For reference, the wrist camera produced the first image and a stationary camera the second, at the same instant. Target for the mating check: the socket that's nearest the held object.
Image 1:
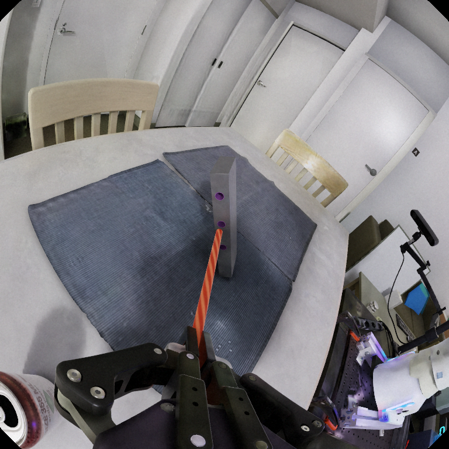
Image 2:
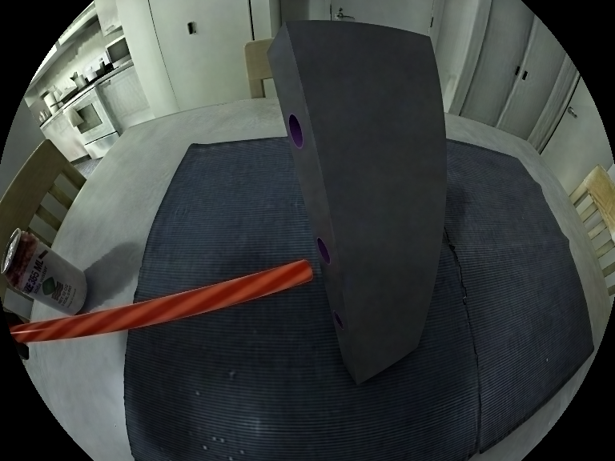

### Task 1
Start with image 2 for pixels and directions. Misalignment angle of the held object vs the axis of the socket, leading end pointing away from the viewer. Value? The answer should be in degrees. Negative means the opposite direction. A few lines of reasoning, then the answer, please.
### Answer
If it were straight, the held object would be seen about 81° from end-on
It's seen about 69° from end-on
Its back end leans 81 - 69 = 12° toward the viewer, so its leading end points away from the viewer
=> 12

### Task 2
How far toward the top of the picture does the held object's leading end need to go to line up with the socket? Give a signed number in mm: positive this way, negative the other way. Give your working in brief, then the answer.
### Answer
Leading end at [307, 269], socket at [323, 251]
Gap along the axis ≈ 7.4 mm
Pushed straight in, it lands at [324, 262]
Its miss has a component of 11.1 px toward the bottom of the picture
Scale that way ≈ 2.59 px/mm
Offset = 11.1 / 2.59 = 4.3 mm
=> 4.3

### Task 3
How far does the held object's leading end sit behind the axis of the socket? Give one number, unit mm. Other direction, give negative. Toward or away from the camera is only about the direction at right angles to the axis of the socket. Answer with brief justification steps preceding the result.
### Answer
Image 2: leading end at [307, 269], socket at [323, 251]
Image 1: leading end at [219, 231], socket at [221, 224]
Let g be the gap along the axis, d the offset away from image 2's camera, and s the offset downward in image 2
s ≈ 4.3 mm
In image 2 it looks 8.4 mm out along the axis: 0.97 g + 0.25 d - 0.01 s = 8.4
In image 1 it looks 0.5 mm across the axis (right is positive): -0.58 d + 0.81 s = 0.5
Solving: g = 7.4 mm, d = 5.1 mm
=> 5.1

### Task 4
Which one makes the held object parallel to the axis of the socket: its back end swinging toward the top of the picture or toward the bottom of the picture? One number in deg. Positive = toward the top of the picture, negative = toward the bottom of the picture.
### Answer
-5
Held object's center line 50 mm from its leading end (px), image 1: [214, 253]
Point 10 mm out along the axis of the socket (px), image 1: [219, 229]
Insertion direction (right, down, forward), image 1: [0.19, -0.62, 0.76]
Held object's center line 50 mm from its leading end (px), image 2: [180, 305]
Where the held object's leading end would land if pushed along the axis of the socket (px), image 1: [220, 227]
